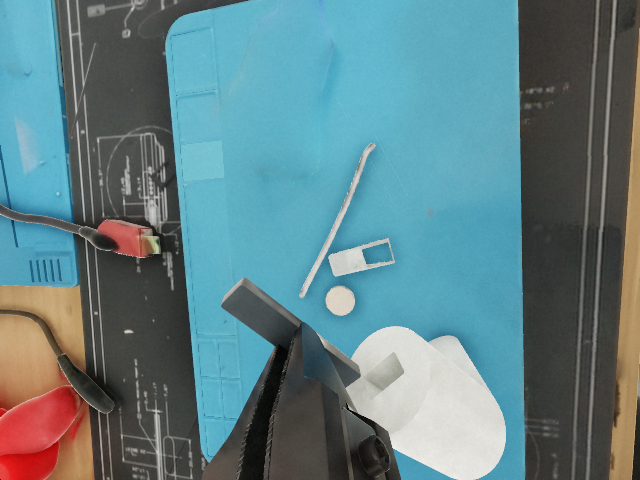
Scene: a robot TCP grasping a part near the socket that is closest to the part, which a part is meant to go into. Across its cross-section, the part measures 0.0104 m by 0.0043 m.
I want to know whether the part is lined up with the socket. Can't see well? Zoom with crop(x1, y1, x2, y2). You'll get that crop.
crop(200, 250, 430, 480)
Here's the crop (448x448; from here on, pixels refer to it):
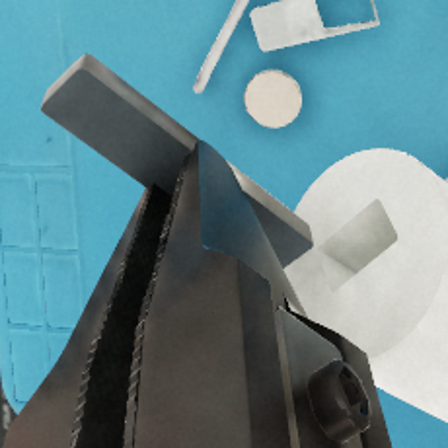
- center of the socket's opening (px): (355, 244)
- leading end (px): (291, 252)
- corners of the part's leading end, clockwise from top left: (267, 258), (312, 225), (317, 246), (270, 279)
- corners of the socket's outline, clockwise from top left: (316, 248), (378, 196), (399, 238), (331, 294)
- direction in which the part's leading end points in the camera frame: [0.69, 0.64, 0.33]
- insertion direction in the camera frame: [0.71, 0.59, 0.40]
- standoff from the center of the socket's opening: 7.4 mm
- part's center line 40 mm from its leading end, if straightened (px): (103, 139)
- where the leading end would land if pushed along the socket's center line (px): (320, 269)
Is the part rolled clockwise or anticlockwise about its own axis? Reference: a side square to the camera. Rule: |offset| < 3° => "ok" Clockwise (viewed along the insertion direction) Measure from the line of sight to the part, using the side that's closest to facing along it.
clockwise
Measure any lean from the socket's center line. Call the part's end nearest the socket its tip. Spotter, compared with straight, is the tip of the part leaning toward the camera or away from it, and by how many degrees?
Toward the camera, 3°
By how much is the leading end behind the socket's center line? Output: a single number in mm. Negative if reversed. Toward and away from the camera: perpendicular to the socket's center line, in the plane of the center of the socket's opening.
4.7
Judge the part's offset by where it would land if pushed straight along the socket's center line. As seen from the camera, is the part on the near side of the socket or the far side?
far
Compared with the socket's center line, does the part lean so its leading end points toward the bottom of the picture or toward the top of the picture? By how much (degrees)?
down, 4°
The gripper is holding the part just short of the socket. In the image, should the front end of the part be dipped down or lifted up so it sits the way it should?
up
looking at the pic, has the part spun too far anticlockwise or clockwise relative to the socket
clockwise
